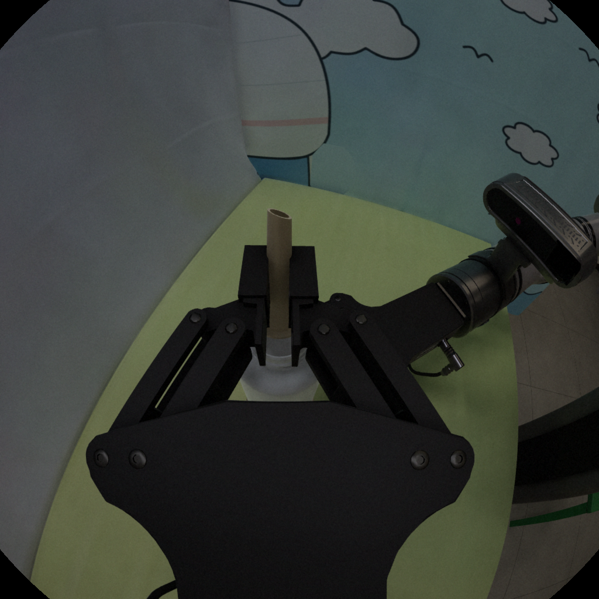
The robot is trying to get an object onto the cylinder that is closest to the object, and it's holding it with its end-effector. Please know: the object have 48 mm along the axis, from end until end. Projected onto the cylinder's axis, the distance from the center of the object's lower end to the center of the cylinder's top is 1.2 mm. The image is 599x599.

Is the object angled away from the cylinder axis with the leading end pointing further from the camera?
no

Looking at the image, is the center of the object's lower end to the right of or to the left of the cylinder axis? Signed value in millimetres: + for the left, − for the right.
0.3

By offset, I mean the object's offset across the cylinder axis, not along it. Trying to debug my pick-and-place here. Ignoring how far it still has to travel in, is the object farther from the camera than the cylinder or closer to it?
Farther

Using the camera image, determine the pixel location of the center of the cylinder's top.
(279, 331)

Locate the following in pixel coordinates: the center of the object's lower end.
(279, 315)

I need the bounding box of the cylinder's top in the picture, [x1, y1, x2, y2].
[249, 306, 310, 359]

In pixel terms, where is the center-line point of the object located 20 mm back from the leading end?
(279, 280)

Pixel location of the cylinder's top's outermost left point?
(249, 330)

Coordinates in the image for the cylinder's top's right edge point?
(310, 331)

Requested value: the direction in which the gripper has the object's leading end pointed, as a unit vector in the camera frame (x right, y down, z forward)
[-0.06, 0.63, 0.78]

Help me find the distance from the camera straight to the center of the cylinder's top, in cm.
10.3 cm
